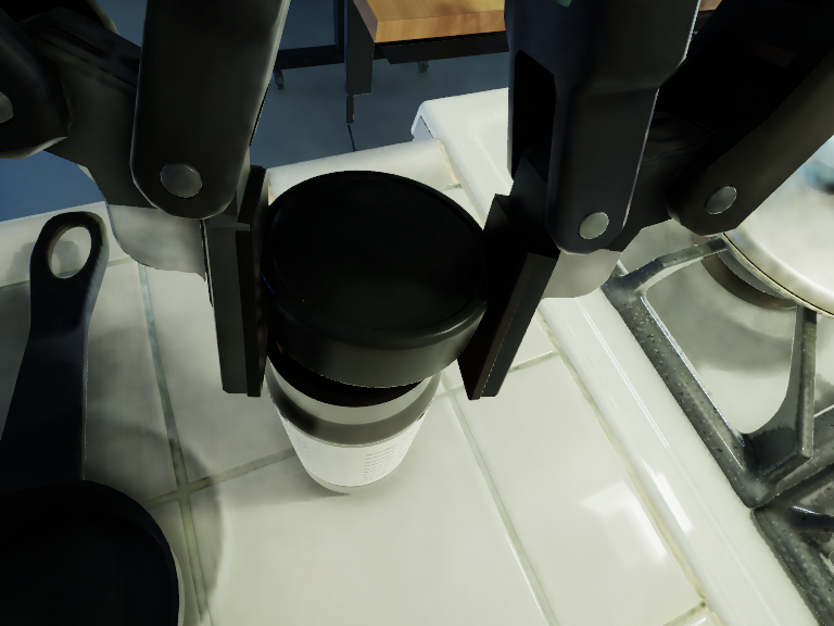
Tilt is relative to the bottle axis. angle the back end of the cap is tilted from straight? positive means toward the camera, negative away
-9°

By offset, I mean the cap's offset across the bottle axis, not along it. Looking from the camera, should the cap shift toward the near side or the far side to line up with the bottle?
Near side

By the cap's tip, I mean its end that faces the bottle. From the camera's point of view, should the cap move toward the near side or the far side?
Toward the near side.

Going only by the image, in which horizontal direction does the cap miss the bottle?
Rightward

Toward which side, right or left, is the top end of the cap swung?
right

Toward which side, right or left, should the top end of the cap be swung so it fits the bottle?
left
